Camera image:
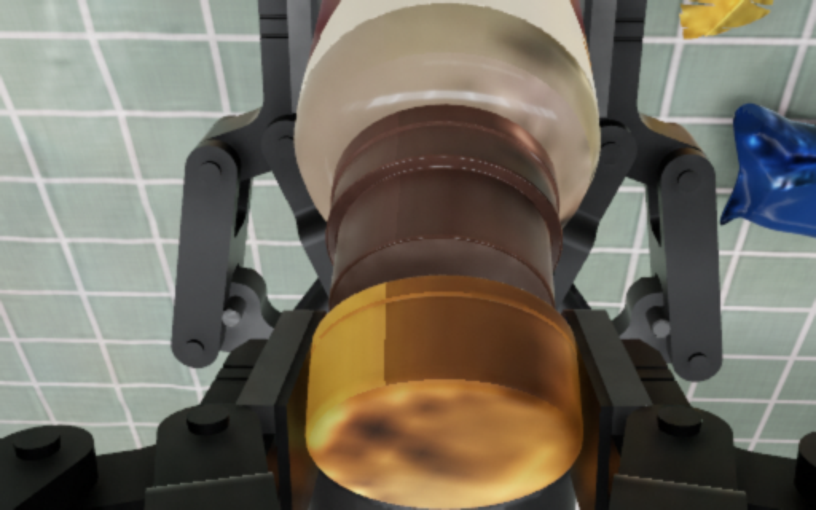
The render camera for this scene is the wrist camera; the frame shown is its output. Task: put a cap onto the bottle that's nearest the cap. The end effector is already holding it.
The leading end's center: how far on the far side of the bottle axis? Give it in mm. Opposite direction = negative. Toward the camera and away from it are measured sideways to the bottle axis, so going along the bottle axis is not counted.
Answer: 3

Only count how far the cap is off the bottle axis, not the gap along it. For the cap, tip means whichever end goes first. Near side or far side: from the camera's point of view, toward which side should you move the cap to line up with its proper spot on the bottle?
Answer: Near side

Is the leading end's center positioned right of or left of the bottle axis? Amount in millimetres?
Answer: 0 mm

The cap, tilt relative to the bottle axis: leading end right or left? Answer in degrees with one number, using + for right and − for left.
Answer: -1

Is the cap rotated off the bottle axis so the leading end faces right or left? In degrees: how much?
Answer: 1 degree left

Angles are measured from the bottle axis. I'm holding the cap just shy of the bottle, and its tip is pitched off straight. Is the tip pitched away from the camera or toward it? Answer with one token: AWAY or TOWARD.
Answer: TOWARD

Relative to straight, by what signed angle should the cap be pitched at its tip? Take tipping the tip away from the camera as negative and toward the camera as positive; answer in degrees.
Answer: -5°
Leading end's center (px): [443, 355]
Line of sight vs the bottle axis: 49 degrees
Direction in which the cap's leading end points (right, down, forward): [0.02, -0.77, 0.63]
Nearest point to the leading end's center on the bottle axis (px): [440, 341]
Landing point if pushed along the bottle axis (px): [443, 330]
